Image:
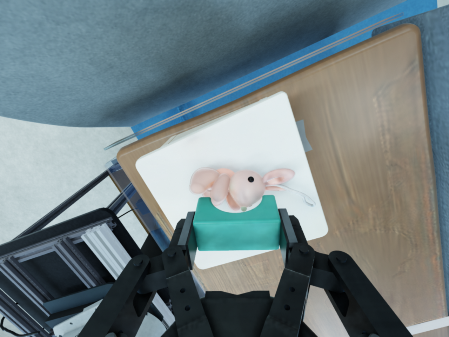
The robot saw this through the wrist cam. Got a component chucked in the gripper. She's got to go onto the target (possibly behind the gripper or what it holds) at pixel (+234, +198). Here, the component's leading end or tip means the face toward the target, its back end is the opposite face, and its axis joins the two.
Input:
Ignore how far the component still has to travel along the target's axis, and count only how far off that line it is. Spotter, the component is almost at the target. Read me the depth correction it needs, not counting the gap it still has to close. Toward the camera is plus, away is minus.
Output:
-9.0 mm
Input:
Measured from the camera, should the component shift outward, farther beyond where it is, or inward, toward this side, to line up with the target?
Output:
Outward
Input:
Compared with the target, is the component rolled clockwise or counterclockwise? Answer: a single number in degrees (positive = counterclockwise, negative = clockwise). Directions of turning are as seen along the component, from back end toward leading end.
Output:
-19
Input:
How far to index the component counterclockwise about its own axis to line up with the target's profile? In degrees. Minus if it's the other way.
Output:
+19
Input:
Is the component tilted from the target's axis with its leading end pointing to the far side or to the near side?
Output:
Near side
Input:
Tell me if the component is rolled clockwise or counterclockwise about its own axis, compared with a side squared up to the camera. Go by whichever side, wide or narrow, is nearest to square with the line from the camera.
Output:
Counterclockwise
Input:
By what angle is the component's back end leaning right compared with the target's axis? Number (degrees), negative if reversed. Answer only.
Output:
+1
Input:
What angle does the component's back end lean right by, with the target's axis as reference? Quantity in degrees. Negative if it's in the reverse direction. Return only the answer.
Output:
+1
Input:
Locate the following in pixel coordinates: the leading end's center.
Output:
(236, 209)
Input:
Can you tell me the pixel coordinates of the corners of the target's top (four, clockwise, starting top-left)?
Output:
(128, 158), (286, 91), (330, 235), (199, 271)
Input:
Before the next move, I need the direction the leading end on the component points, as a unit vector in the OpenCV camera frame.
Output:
[0.04, -0.50, 0.87]
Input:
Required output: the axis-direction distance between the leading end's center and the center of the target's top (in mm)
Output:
32.0
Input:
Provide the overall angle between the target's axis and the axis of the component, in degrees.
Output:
7
